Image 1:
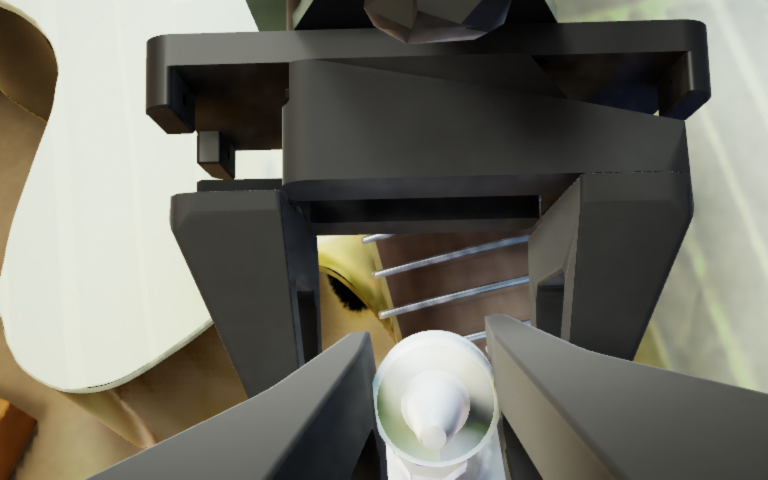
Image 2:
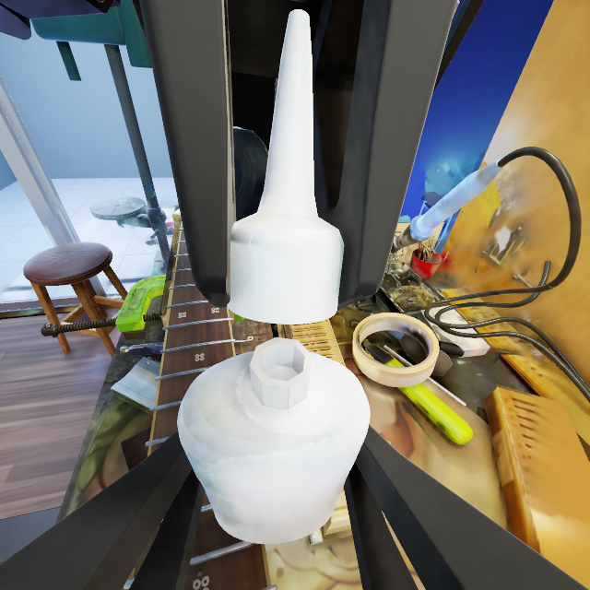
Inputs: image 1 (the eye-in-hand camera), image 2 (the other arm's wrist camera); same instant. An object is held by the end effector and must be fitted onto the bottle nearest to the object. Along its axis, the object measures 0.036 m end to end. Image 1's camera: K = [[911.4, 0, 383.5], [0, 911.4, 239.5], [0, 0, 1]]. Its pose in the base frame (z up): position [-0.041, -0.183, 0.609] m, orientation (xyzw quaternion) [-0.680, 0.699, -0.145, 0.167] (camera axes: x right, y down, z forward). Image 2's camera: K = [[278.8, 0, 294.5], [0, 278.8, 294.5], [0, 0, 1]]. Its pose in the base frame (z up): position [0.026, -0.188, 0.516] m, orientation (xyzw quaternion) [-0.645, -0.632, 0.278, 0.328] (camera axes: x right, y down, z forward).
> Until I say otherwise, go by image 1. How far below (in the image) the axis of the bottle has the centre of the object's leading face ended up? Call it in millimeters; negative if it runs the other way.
-2.4
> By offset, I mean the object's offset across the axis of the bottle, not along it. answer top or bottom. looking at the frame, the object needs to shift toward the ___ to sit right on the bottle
bottom
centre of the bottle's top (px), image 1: (432, 437)
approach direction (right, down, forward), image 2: [-0.06, 0.77, 0.63]
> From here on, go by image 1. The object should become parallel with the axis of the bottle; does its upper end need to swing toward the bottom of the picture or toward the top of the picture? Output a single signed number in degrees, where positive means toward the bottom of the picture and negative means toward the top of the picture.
-23.4
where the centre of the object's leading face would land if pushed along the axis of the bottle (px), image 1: (434, 421)
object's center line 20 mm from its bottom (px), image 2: (290, 159)
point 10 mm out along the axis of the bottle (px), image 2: (283, 324)
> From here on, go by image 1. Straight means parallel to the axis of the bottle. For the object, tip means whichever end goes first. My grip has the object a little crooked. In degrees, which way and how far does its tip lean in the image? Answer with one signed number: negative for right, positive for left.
-1.6°
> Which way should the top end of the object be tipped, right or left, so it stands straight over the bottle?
It should be tipped right.
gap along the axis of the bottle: 16.8 mm
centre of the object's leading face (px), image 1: (435, 390)
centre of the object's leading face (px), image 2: (282, 303)
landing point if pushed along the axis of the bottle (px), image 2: (280, 370)
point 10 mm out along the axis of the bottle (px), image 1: (433, 421)
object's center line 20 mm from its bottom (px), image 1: (434, 413)
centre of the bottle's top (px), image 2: (281, 360)
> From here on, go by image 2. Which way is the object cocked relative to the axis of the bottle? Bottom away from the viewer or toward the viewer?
toward
